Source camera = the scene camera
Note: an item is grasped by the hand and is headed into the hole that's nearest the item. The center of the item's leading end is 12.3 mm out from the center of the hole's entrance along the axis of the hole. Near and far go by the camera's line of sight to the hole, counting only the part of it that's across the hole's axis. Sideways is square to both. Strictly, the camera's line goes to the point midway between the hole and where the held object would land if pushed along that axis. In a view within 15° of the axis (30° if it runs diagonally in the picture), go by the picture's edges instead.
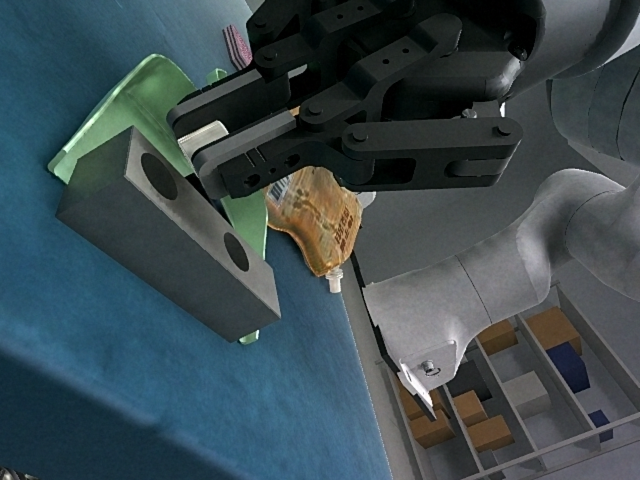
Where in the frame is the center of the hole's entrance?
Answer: [160, 176]
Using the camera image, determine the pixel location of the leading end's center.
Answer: [188, 160]
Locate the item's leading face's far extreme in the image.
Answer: [187, 160]
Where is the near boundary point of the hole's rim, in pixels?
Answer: [149, 182]
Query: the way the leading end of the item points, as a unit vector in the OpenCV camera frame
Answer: [-0.84, 0.50, -0.21]
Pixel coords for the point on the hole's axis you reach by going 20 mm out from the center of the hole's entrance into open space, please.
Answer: [205, 149]
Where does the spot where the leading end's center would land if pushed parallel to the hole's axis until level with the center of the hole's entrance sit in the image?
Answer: [161, 176]
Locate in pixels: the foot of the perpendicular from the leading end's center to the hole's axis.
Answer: [187, 160]
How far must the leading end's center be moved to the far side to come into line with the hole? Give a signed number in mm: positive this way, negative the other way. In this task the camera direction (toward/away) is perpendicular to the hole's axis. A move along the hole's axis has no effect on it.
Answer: -1
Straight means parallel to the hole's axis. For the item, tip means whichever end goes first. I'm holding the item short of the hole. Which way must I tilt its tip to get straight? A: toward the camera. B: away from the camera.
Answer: B
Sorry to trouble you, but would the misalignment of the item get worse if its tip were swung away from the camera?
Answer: No
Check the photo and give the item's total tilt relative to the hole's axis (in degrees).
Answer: 22.9°
